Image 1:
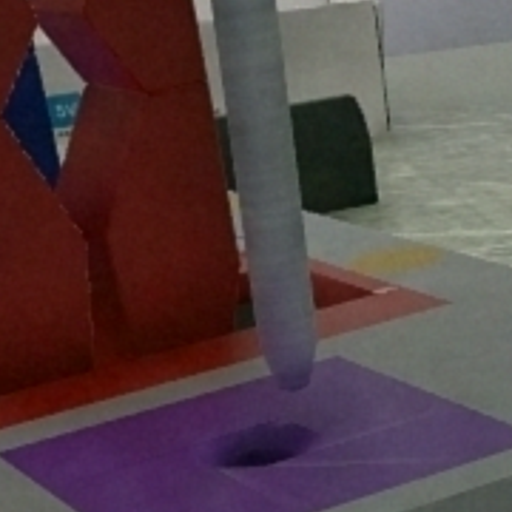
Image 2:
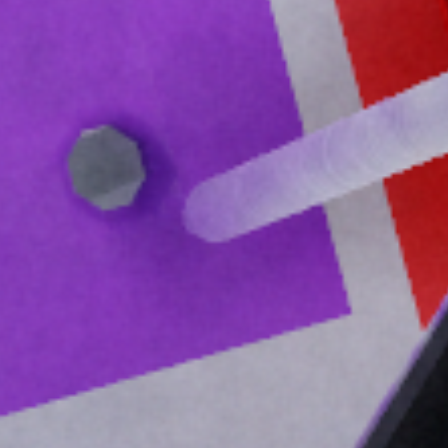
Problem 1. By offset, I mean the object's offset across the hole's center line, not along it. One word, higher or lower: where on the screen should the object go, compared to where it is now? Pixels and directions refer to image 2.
higher

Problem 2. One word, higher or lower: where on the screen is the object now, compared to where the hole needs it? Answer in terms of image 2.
lower

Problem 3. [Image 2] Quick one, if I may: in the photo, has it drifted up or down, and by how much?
Down, 6.7 mm

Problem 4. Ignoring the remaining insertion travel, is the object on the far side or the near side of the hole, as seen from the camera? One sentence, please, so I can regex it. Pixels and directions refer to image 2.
It is on the far side.

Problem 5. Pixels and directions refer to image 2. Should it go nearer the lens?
Yes

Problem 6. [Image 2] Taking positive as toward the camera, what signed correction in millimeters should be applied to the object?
+3.5 mm

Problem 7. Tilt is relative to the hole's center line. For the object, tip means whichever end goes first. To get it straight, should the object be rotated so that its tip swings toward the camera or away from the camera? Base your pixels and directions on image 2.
Toward the camera

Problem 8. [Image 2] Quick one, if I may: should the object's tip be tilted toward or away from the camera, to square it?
Toward

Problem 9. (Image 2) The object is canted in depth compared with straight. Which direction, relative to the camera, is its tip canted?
Away from the camera
